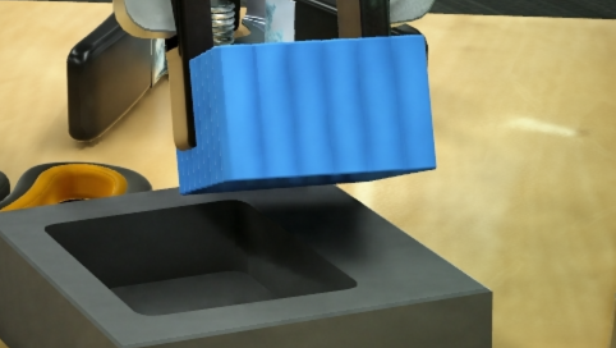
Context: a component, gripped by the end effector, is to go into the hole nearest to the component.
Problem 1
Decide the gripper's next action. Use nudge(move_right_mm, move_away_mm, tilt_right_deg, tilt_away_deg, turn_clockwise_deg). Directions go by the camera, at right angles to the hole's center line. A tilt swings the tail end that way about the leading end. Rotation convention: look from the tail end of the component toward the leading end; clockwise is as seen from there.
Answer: nudge(-23.9, -9.2, 3, -20, -11)
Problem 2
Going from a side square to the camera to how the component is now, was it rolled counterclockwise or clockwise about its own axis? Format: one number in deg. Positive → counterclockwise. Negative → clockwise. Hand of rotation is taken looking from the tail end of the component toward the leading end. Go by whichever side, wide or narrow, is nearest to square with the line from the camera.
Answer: 12
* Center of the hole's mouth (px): (196, 255)
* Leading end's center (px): (303, 183)
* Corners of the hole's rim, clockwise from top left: (39, 225), (241, 197), (363, 286), (144, 320)
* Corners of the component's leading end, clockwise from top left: (177, 195), (228, 183), (440, 169), (371, 183)
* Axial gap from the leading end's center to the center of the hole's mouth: 13 mm
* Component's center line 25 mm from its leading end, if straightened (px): (303, 74)
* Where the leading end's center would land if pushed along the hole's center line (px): (303, 240)
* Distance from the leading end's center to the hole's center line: 26 mm
